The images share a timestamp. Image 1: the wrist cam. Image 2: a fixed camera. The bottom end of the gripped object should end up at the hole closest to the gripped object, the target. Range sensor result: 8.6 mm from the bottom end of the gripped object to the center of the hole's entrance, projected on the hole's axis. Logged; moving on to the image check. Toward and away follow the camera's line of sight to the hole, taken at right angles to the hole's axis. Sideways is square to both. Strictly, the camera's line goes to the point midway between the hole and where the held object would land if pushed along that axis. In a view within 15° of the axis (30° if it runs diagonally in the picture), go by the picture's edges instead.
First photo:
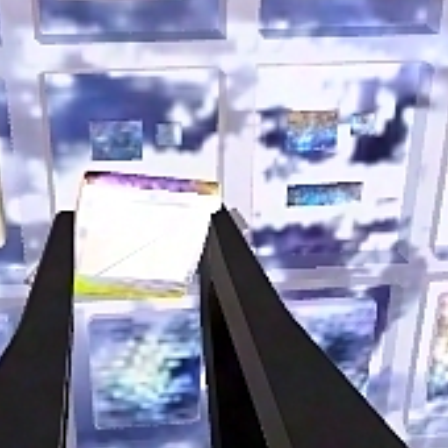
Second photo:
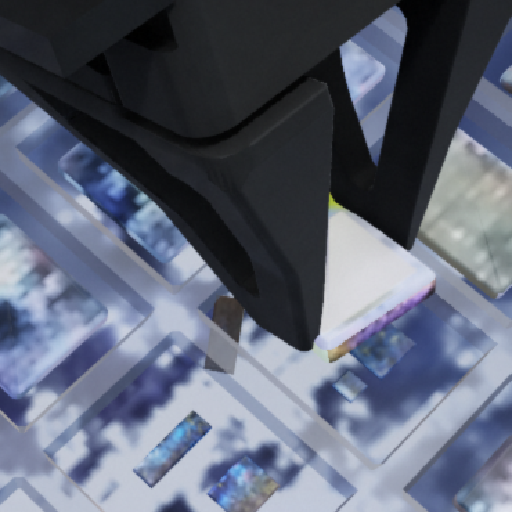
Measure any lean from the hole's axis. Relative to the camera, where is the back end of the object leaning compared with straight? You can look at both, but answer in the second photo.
Away from the camera
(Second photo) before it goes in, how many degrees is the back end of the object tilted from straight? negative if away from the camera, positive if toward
-7°
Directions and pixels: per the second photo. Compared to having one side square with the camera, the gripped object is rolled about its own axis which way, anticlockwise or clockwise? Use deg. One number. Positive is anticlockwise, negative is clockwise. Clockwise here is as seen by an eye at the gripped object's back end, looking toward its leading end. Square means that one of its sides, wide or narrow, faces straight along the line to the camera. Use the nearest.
31
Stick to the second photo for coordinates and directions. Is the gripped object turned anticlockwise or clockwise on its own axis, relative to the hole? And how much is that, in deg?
11° clockwise
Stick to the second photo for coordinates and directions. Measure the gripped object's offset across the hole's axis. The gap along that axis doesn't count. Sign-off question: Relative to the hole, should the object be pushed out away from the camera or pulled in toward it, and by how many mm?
In toward the camera, 3 mm
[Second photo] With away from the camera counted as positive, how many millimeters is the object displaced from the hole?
3 mm
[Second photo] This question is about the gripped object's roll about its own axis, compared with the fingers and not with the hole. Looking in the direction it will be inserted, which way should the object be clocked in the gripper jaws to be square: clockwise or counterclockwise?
Counterclockwise
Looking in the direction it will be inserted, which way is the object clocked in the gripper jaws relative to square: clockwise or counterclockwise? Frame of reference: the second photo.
Clockwise
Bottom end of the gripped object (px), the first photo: [137, 229]
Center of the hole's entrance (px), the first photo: [137, 180]
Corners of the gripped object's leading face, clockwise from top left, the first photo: [82, 165], [221, 179], [182, 281], [61, 274]
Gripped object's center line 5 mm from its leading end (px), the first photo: [139, 248]
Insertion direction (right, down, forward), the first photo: [-0.11, -0.43, 0.90]
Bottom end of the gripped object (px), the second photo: [330, 282]
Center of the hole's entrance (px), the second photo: [346, 325]
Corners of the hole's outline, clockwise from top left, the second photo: [196, 307], [317, 195], [498, 343], [379, 468]
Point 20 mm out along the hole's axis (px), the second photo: [368, 279]
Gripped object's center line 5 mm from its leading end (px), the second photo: [327, 265]
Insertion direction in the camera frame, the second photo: [-0.02, 0.45, 0.89]
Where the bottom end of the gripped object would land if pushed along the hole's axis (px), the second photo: [322, 301]
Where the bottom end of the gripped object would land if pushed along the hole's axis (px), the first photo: [135, 210]
